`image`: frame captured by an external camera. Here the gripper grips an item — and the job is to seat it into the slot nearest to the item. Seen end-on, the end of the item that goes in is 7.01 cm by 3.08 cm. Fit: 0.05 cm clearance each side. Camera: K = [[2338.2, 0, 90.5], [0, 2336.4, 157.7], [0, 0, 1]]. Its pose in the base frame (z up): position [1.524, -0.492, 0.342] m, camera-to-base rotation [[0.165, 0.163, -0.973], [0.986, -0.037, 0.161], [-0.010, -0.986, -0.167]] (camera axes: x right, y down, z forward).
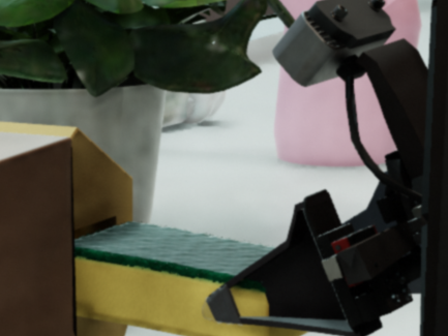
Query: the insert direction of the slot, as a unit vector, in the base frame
[-0.61, -0.79, 0.00]
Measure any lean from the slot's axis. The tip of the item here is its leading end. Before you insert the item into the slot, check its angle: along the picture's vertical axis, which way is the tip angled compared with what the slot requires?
Up
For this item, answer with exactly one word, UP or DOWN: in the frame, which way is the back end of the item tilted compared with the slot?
DOWN
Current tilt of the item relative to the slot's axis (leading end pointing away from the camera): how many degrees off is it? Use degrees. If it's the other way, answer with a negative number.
-1
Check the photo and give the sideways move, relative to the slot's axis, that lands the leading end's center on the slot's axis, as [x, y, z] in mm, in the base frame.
[3.1, -2.4, 0.1]
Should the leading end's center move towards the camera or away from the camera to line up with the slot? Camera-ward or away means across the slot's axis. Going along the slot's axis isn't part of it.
towards
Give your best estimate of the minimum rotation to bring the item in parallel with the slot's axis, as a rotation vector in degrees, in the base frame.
[3, -3, 0]
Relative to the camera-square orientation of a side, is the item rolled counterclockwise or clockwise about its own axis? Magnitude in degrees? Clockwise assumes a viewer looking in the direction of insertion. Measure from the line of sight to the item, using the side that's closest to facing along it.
15° counterclockwise
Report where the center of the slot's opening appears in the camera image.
x=79, y=263
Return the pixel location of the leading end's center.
x=90, y=263
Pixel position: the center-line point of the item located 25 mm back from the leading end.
x=141, y=272
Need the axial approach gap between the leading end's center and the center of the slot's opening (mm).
3.7
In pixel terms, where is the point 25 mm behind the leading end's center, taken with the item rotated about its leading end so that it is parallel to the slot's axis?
x=141, y=268
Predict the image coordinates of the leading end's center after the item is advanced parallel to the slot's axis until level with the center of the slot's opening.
x=83, y=262
